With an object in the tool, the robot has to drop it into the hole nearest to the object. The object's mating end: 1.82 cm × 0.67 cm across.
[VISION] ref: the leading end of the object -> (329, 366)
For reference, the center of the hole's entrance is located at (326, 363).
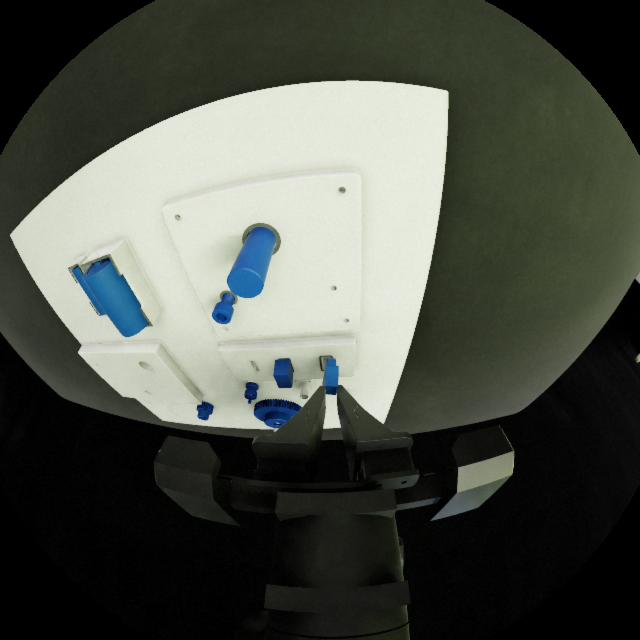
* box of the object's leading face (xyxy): [324, 357, 335, 374]
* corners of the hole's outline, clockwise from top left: (321, 357), (330, 356), (331, 369), (323, 370)
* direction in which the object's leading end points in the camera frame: [0.00, -0.54, 0.84]
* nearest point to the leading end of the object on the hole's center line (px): (327, 373)
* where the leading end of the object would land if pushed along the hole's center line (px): (329, 356)

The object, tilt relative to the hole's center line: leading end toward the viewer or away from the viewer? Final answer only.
away

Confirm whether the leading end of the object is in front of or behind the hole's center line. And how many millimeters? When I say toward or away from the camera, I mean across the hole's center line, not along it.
in front, 10 mm

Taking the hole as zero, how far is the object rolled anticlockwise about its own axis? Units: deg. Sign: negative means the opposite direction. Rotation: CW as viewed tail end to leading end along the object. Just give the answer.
-12

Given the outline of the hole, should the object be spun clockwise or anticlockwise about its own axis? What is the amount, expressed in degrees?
anticlockwise, 12 degrees
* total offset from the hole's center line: 10 mm
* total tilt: 12 degrees
